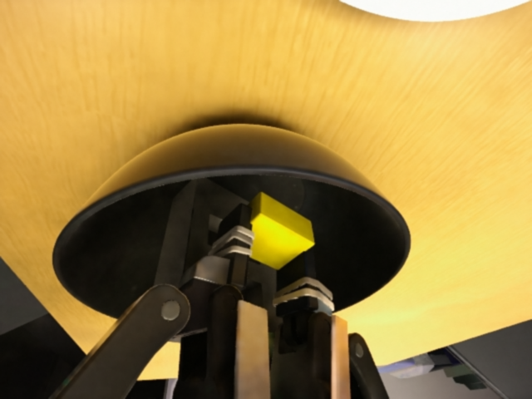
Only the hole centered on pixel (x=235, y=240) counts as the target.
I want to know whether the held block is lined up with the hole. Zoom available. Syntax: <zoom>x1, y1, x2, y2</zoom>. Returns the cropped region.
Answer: <zoom>170, 210, 320, 360</zoom>
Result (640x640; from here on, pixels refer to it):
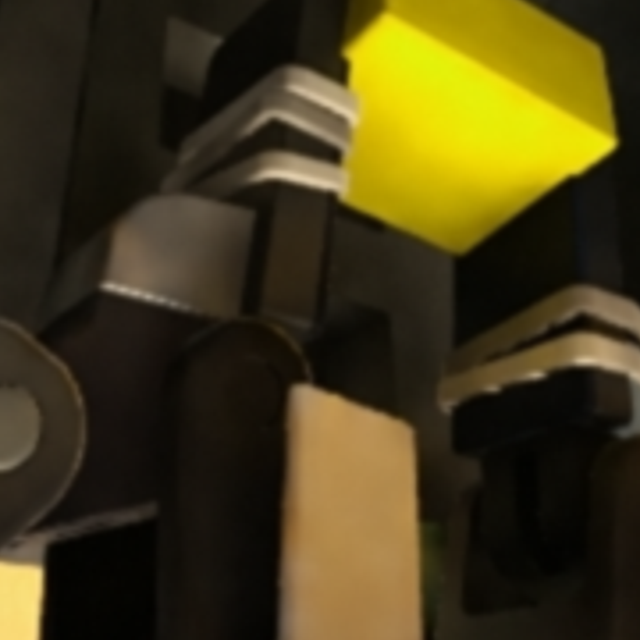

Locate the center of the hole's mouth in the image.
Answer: [279, 127]

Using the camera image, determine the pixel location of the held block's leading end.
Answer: [357, 158]

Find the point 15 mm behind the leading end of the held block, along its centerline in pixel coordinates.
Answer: [434, 94]

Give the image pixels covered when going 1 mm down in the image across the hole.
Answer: 7.4

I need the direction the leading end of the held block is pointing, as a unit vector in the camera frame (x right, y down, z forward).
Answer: [-0.61, 0.59, 0.53]

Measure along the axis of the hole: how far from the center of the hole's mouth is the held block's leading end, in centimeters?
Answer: 1.47 cm

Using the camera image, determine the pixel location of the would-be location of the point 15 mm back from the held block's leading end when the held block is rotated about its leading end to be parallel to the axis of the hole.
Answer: [445, 102]

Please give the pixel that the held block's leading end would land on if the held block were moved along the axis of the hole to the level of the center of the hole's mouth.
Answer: [280, 207]

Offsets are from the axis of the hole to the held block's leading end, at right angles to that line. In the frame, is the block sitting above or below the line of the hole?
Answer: Below

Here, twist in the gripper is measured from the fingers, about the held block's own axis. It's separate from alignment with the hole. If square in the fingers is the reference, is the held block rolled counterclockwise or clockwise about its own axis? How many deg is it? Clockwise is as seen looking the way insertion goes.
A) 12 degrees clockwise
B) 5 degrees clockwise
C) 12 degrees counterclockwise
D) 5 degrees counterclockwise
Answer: B

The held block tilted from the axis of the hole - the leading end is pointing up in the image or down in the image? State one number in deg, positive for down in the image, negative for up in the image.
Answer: 6

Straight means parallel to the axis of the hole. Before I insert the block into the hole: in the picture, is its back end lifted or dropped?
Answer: Lifted

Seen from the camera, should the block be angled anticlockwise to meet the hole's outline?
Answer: Yes

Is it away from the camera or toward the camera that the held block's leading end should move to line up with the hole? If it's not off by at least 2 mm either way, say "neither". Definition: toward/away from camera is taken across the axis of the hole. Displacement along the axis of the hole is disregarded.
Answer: Away

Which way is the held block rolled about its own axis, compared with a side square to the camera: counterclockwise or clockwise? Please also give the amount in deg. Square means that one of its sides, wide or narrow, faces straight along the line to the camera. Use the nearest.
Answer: 36 degrees counterclockwise

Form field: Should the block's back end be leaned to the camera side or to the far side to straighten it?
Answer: The back end should be leaned 3° to the far side.
